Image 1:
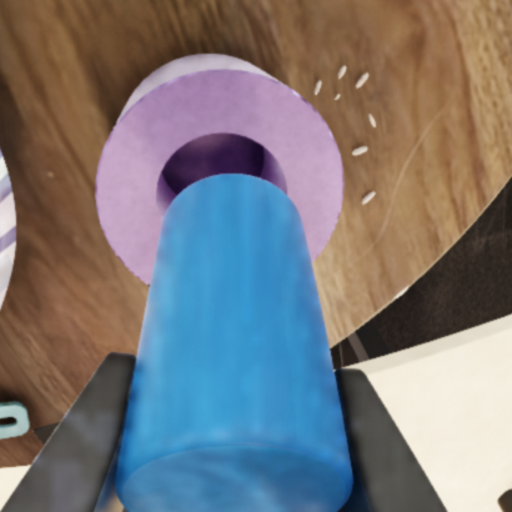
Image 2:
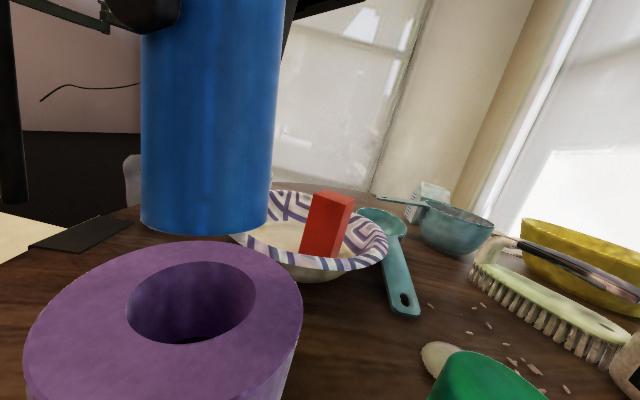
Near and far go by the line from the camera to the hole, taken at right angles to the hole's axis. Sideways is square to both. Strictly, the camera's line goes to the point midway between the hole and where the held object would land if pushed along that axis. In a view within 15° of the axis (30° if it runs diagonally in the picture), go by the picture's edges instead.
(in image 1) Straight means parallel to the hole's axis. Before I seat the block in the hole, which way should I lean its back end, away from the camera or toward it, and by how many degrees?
Toward the camera, by 8 degrees.

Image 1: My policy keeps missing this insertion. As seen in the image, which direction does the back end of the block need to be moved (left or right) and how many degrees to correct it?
Right, 7 degrees
